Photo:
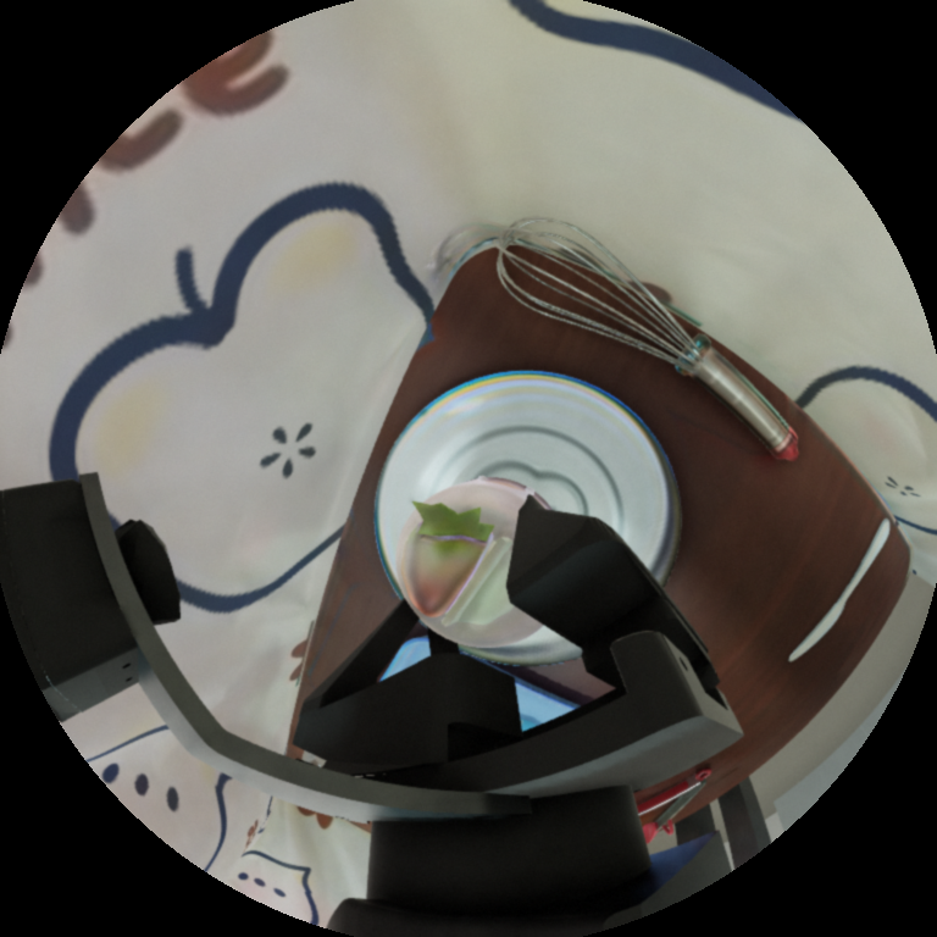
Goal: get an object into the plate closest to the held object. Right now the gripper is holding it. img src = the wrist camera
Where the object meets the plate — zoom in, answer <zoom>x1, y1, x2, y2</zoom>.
<zoom>260, 160, 840, 740</zoom>
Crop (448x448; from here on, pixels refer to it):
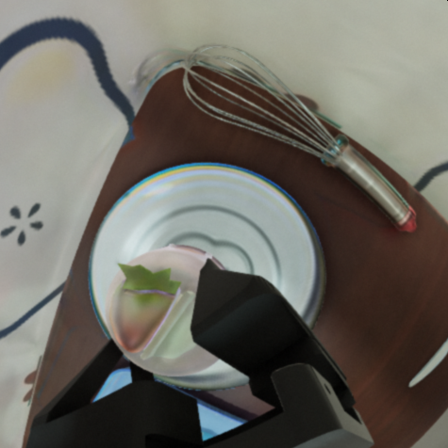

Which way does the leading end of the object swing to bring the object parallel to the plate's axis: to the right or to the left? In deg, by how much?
Left, 3 degrees

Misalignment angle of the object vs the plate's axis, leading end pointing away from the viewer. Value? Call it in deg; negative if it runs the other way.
+1

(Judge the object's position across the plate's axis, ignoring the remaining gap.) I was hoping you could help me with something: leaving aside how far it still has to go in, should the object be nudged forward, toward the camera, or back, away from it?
back

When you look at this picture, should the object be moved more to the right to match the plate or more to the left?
right

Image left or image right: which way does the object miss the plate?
Image left
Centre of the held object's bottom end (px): [179, 300]
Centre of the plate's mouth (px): [203, 293]
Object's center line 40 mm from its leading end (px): [160, 328]
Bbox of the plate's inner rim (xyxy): [90, 165, 323, 388]
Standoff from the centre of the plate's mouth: 52.1 mm
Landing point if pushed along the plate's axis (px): [191, 276]
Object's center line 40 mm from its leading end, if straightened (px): [164, 331]
